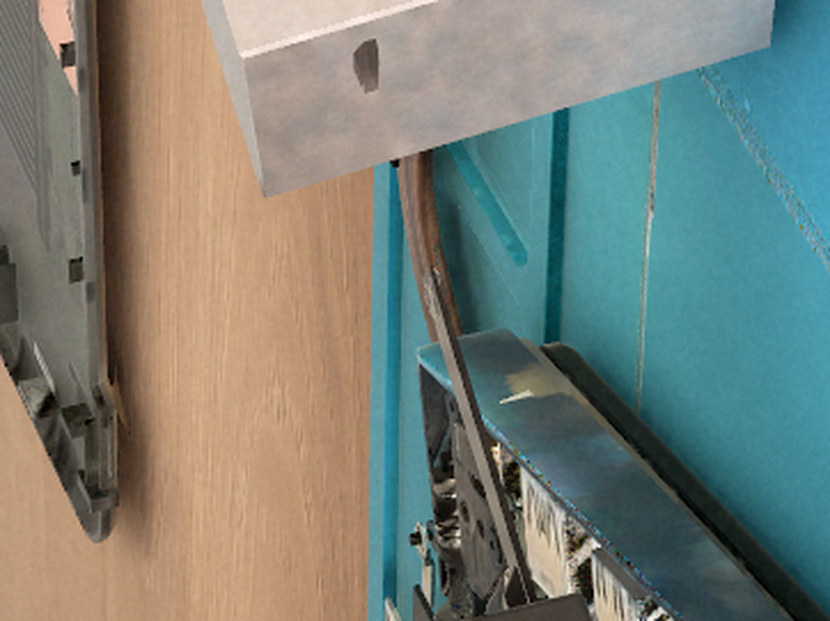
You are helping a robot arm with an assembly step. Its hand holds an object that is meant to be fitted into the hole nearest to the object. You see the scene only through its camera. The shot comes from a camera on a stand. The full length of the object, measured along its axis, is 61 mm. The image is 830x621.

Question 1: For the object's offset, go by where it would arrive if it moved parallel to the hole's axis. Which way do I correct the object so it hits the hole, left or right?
right
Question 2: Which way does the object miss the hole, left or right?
left
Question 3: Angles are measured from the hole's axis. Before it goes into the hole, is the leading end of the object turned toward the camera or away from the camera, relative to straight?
away
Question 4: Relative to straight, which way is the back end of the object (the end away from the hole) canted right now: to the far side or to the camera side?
Camera side
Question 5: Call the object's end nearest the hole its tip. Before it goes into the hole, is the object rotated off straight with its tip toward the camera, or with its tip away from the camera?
It's rotated with its tip away from the camera.
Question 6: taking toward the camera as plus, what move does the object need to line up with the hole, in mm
-1.8 mm
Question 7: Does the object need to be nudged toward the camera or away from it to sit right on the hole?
Away from it
